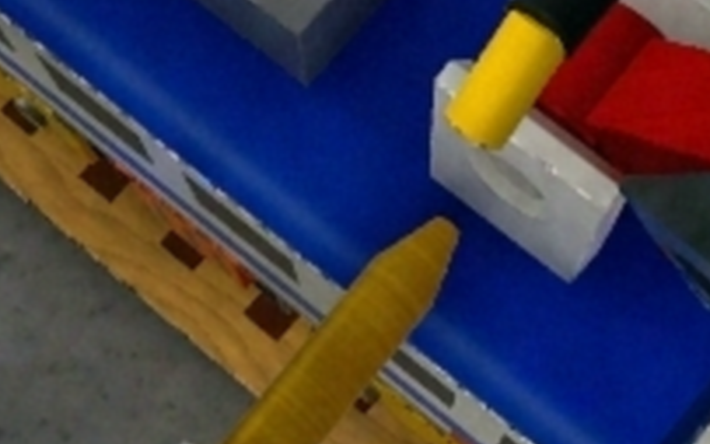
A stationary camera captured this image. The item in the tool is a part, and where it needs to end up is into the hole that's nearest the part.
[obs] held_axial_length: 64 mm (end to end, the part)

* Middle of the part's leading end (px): (447, 226)
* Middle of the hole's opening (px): (510, 182)
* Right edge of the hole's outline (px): (546, 212)
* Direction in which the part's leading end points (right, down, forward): [0.62, -0.75, 0.23]
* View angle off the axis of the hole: 74.1 deg
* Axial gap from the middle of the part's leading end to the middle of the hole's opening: 8.3 mm
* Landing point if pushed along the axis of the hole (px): (496, 169)
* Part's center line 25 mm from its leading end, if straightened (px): (296, 404)
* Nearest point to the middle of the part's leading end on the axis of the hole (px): (461, 239)
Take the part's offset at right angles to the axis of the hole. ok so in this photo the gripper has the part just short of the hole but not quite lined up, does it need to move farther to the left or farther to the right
farther to the right
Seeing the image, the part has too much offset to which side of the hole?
The left
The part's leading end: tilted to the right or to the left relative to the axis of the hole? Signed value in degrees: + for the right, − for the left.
-1.3
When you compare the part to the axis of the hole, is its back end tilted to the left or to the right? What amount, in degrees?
Right, 1.3 deg
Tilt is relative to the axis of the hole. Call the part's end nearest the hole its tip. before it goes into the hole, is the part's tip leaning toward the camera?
no
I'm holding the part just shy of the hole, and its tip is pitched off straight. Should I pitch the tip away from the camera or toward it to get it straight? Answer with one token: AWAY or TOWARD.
TOWARD
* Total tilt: 7.6 deg
